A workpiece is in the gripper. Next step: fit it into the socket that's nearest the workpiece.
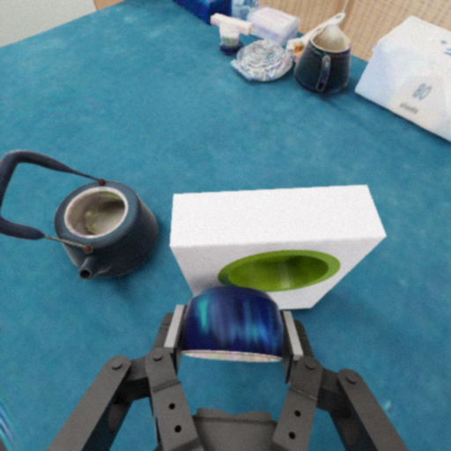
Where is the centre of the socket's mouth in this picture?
(277, 275)
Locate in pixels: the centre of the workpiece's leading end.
(233, 296)
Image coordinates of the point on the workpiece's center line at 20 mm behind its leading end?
(232, 328)
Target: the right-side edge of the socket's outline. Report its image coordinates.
(327, 271)
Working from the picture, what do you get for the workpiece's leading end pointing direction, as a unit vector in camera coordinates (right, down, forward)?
[0.06, -0.87, 0.50]
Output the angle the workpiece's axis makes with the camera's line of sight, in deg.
75
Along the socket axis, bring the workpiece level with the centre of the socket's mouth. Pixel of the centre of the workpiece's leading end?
(233, 281)
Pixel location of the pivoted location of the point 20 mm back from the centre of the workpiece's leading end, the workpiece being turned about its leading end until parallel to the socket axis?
(235, 328)
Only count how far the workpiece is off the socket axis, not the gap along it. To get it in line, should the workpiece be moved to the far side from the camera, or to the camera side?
To the camera side, 6.4 mm.
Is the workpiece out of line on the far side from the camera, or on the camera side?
On the far side from the camera, 6.4 mm.
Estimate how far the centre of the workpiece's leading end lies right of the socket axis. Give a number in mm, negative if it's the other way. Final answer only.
-30.1
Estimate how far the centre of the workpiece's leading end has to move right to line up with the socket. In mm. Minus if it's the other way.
30.1
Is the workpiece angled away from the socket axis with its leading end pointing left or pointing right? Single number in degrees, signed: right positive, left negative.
6
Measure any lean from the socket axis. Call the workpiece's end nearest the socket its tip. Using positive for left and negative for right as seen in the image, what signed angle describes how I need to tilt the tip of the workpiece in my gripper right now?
6°
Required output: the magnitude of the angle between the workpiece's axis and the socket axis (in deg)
6
